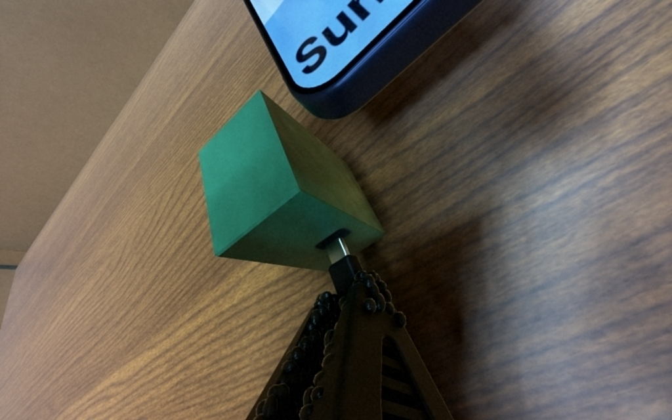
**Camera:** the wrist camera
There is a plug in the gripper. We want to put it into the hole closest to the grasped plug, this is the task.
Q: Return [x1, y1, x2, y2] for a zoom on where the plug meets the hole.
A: [270, 200, 380, 310]
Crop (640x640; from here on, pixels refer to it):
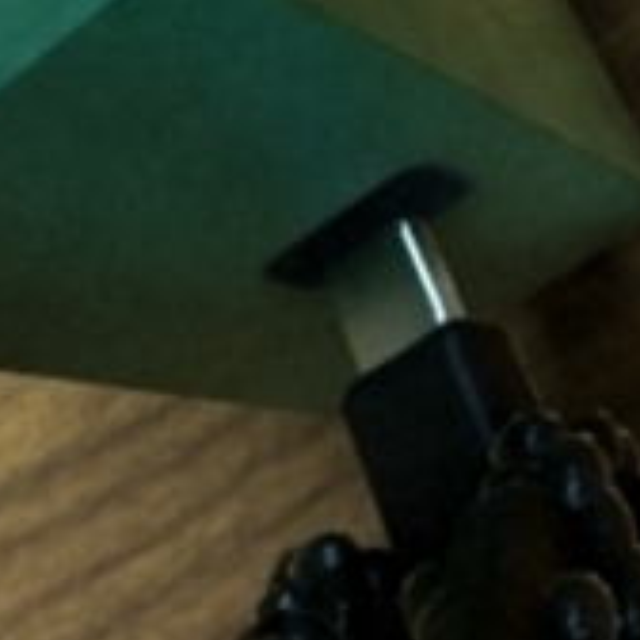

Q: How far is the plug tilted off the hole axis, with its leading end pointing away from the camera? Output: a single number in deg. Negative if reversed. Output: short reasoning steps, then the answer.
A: If it were straight, the plug would be seen about 66° from end-on
It's seen about 71° from end-on
Its tail end leans 71 - 66 = 5° away from the camera, so its leading end points towards the camera
=> -5

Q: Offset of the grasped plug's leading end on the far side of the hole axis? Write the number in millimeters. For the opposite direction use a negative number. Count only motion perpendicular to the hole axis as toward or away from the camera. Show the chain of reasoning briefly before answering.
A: Leading end at x=369, y=239, hole at x=367, y=229
Gap along the axis ≈ 0.6 mm
Pushed straight in, it lands at x=366, y=232
Its miss has a component of 1.9 px away from the camera
Scale that way ≈ 6.57 px/mm
Offset = 1.9 / 6.57 = 0.3 mm
=> 0.3

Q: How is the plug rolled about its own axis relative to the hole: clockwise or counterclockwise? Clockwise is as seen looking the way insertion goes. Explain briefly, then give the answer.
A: Across its leading end, its midline runs from x=326, y=271 to x=415, y=207
Matched to the hole, that would run from x=319, y=270 to x=421, y=208
So it's rolled about 11° counterclockwise
=> counterclockwise

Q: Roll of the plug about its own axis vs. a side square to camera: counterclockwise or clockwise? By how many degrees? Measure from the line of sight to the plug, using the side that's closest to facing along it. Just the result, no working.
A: counterclockwise, 36 degrees
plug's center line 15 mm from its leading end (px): x=462, y=467
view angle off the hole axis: 66 degrees
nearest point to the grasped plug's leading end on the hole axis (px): x=371, y=237
